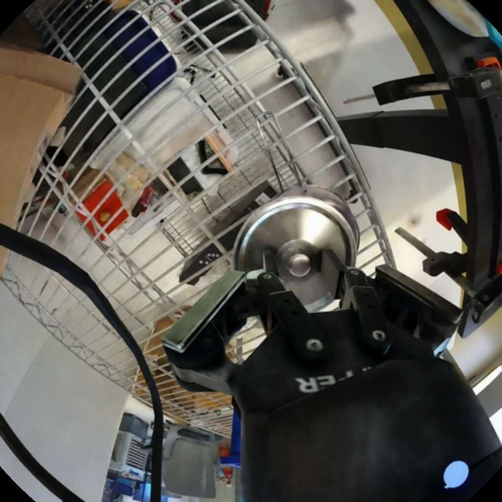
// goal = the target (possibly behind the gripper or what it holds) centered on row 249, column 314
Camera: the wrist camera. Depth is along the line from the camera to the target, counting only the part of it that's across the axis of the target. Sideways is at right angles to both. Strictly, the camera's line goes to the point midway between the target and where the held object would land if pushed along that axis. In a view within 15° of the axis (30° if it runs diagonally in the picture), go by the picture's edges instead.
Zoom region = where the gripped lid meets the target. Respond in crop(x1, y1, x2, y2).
crop(140, 150, 360, 370)
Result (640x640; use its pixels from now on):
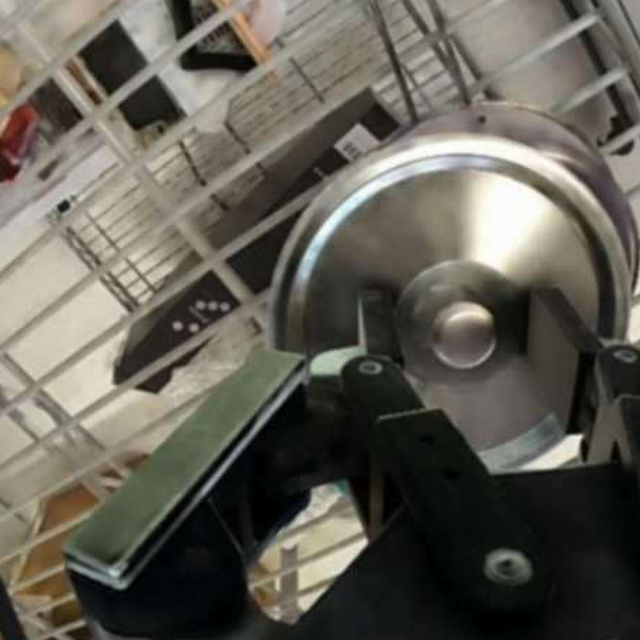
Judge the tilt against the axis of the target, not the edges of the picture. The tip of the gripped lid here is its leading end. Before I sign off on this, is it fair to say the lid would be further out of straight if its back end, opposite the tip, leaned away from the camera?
No
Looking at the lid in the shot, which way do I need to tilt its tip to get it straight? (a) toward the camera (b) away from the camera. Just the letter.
a
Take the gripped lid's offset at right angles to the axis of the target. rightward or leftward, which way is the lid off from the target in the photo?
leftward
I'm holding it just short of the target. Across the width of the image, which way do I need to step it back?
To the right.
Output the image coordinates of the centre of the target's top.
(508, 289)
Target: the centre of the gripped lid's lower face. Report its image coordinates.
(456, 321)
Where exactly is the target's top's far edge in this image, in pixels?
(552, 389)
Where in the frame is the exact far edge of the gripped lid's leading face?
(518, 441)
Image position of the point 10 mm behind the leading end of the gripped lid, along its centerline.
(463, 333)
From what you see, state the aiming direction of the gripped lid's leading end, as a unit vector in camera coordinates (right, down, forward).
[0.01, -0.27, 0.96]
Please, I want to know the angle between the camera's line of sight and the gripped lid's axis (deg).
21 degrees
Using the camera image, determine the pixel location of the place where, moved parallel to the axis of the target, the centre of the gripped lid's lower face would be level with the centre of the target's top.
(446, 298)
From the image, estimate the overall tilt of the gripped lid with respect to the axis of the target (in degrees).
13 degrees
